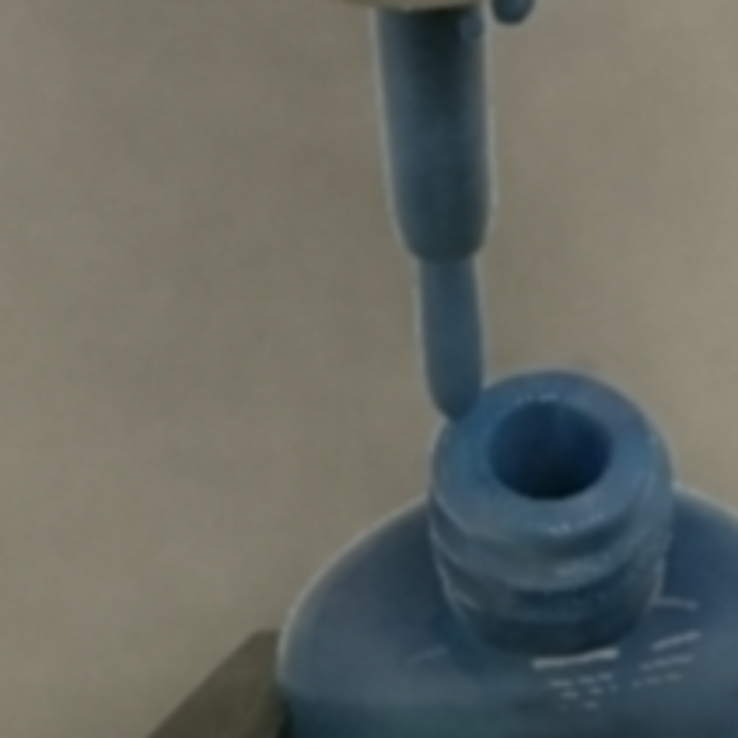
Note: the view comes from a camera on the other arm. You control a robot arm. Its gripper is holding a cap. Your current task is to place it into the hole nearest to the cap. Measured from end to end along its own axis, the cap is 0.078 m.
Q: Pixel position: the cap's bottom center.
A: (456,411)

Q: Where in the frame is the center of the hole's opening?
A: (548,448)

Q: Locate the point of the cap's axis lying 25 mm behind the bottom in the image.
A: (430,44)

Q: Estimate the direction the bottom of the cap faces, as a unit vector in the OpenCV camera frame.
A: [0.01, 0.62, 0.78]

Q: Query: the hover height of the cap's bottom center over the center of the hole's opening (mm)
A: 2 mm

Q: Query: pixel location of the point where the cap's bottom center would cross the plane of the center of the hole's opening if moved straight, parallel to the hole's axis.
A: (457,431)

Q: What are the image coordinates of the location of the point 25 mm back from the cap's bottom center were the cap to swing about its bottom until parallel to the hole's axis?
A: (430,43)

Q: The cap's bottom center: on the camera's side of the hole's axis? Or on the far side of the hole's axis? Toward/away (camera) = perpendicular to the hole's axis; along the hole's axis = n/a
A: Far side

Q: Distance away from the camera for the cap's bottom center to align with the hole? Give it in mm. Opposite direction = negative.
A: -1

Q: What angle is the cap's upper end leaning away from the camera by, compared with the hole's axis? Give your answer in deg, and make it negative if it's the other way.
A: -0.2
